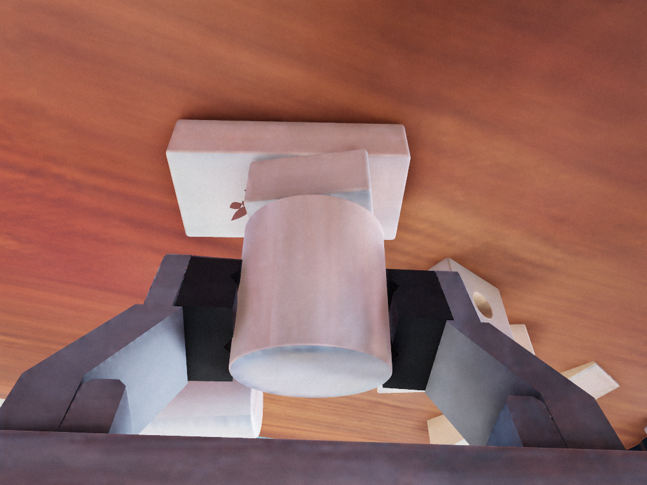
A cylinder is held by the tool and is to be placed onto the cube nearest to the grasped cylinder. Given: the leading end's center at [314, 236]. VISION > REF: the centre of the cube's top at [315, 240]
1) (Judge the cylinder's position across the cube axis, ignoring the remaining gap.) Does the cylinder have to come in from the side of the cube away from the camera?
No
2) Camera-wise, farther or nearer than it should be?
Nearer
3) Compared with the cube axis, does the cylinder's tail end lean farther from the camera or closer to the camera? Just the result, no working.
farther
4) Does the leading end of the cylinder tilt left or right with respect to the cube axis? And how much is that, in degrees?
1° right
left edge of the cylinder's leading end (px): [245, 235]
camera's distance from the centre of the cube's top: 12.4 cm
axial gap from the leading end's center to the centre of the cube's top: 12.2 mm
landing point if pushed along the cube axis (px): [314, 197]
